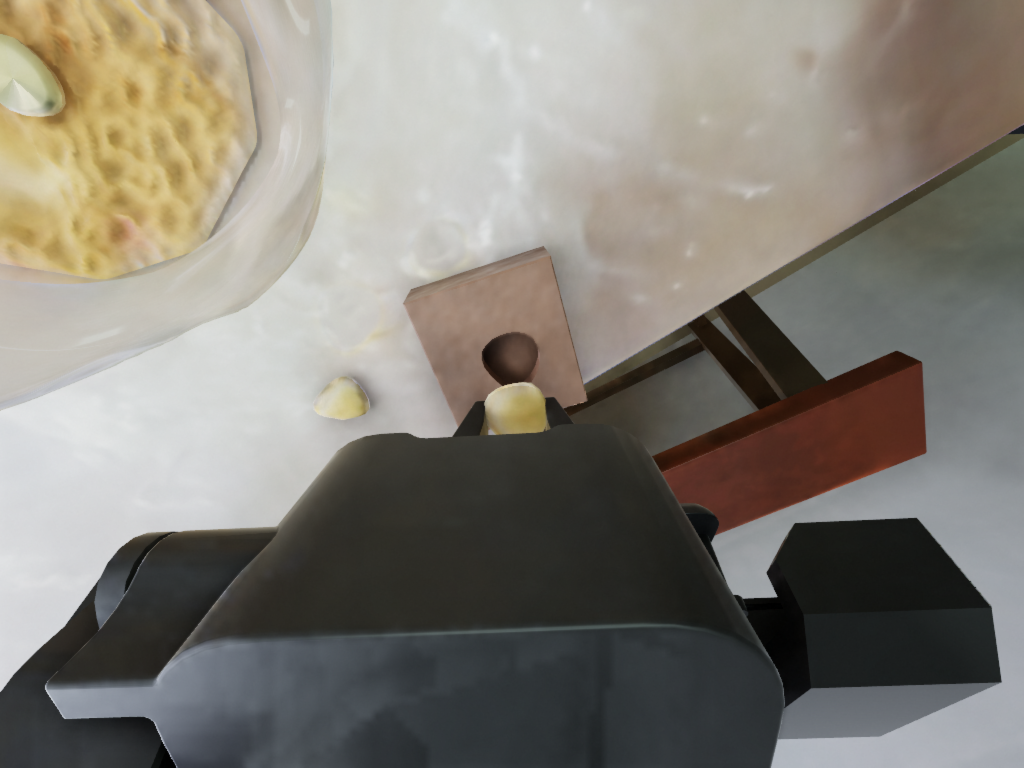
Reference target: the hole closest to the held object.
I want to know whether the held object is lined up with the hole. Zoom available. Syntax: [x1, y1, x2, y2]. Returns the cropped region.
[430, 270, 620, 460]
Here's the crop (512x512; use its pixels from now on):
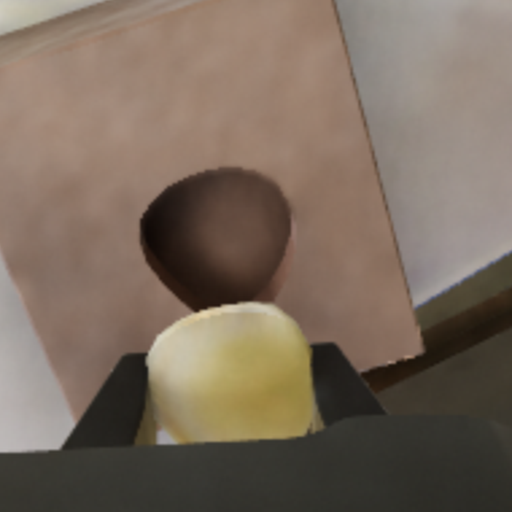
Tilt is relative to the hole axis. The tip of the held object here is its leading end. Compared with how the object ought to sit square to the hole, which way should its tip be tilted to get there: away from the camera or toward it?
Away from the camera
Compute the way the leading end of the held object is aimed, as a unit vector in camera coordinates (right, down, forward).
[-0.01, -0.52, 0.85]
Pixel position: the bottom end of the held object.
[238, 372]
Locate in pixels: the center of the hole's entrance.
[223, 249]
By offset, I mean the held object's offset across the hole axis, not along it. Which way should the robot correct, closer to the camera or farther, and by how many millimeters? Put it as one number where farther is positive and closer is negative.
-5.1 mm
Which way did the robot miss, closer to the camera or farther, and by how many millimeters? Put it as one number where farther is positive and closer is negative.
+5.1 mm
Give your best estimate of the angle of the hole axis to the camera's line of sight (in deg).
25°
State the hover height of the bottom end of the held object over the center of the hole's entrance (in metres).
0.0327 m
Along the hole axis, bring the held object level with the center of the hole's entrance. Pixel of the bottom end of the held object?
[223, 276]
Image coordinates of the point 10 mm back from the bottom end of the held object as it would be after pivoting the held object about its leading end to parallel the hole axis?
[243, 408]
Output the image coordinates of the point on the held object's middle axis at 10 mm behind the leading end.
[239, 412]
